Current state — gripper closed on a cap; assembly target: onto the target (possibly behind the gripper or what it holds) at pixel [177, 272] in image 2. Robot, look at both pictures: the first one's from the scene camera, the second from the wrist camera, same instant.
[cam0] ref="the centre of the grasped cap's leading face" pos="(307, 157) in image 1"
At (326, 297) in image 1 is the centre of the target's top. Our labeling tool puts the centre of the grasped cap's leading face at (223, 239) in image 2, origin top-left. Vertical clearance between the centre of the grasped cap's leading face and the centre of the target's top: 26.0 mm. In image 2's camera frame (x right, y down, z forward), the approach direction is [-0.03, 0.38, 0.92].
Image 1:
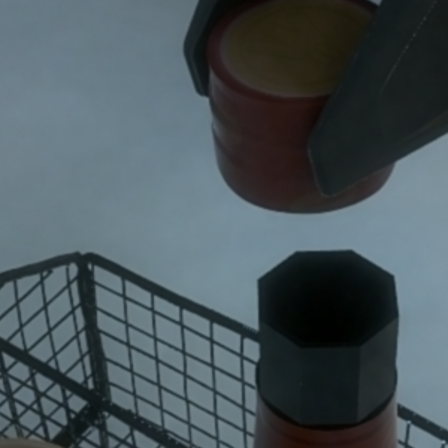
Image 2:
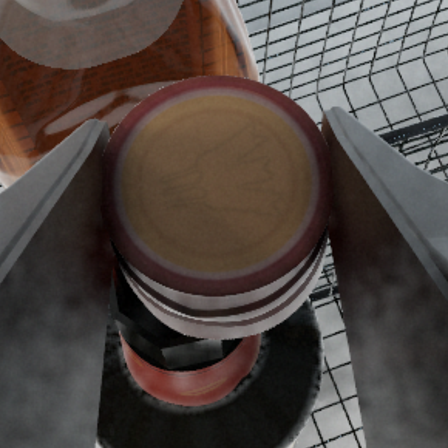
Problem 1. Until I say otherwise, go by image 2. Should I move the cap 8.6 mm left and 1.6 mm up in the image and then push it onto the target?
Not yet. Swing the cap's upper end 2 degrees down in the image, pivoting on its leading end. Then make that move, and guide it straight on.
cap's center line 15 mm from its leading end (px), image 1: (305, 89)
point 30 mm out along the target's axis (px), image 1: (328, 169)
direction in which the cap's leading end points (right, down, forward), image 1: [0.08, 0.68, 0.73]
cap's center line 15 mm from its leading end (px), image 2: (218, 204)
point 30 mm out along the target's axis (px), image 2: (165, 220)
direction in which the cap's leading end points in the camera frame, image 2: [-0.01, 0.42, 0.91]
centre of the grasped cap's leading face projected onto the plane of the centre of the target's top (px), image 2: (226, 281)
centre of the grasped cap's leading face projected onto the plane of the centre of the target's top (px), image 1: (306, 266)
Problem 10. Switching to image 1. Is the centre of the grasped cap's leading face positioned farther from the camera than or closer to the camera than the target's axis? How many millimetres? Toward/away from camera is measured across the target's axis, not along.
8.0 mm farther
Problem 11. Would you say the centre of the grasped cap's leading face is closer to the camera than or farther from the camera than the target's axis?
farther
